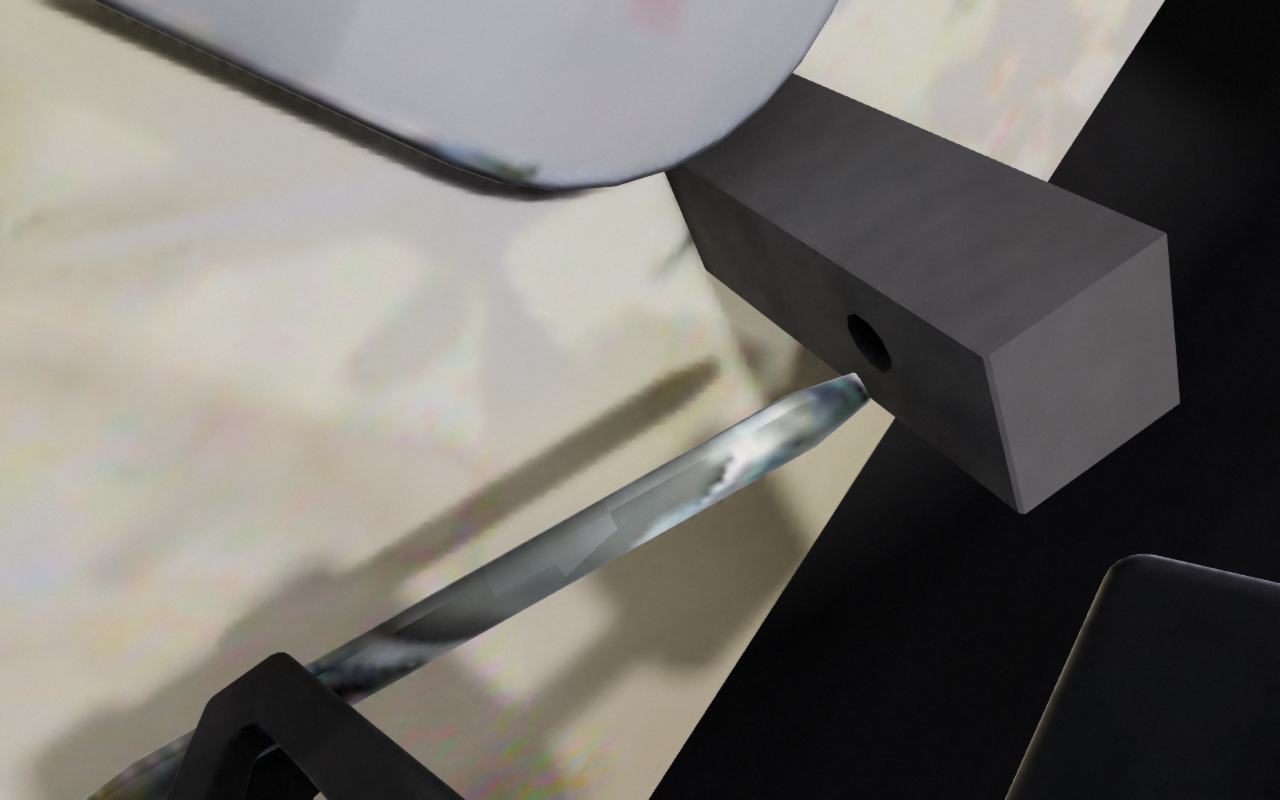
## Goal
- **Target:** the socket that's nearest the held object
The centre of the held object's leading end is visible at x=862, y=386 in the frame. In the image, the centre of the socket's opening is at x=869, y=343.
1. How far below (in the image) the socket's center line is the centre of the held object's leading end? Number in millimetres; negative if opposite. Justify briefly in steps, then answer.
Leading end at x=862, y=386, socket at x=869, y=343
Gap along the axis ≈ 4.9 mm
Pushed straight in, it lands at x=887, y=369
Its miss has a component of 31.5 px down in the image
Scale that way ≈ 6.5 px/mm
Offset = 31.5 / 6.5 = 4.8 mm
Final answer: 4.8
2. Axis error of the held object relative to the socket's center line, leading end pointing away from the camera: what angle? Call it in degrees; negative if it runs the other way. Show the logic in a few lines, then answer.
If it were straight, the held object would be seen about 72° from end-on
It's seen about 83° from end-on
Its back end leans 83 - 72 = 11° away from the camera, so its leading end points toward the camera
Final answer: -11
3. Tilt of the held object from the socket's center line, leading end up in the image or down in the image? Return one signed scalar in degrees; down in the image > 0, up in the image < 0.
5
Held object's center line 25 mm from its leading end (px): x=719, y=465
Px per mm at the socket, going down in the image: 6.5
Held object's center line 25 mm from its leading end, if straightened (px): x=729, y=476
